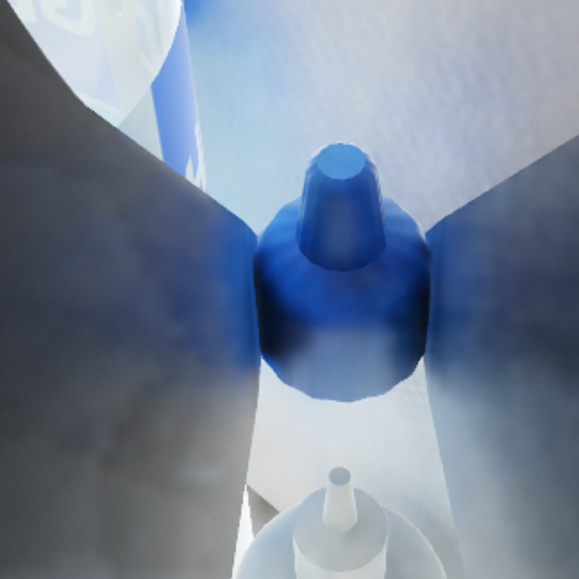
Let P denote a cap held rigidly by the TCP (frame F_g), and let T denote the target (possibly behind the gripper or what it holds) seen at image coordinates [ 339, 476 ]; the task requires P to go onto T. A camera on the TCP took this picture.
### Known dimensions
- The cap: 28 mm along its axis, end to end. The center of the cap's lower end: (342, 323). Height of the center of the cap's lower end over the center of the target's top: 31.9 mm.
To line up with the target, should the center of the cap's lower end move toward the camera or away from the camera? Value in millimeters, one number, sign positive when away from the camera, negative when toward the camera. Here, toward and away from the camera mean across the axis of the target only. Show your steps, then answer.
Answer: Bottom at (342, 323), target at (339, 476)
Gap along the axis ≈ 31.9 mm
Pushed straight on, it lands at (342, 474)
Its miss has a component of 1.5 px away from the camera
Scale that way ≈ 6.36 px/mm
Offset = 1.5 / 6.36 = 0.2 mm
Answer: -0.2
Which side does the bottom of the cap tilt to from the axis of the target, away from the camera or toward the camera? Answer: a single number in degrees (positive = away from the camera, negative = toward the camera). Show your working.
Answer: Bottom at (342, 323)
20 mm back along its center line: (341, 215)
If it were straight, that would be at (342, 192)
The difference has a component of 20.5 px toward the camera
At about 6.84 px/mm, that's 20.5 / 6.84 = 3.0 mm
Its upper end leans asin(3.0 / 20) = 9° that way, so its bottom points away from the camera
Answer: 9
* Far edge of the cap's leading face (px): (342, 252)
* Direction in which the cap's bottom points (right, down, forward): [0.04, 0.60, 0.80]
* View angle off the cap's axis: 32°
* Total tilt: 9°
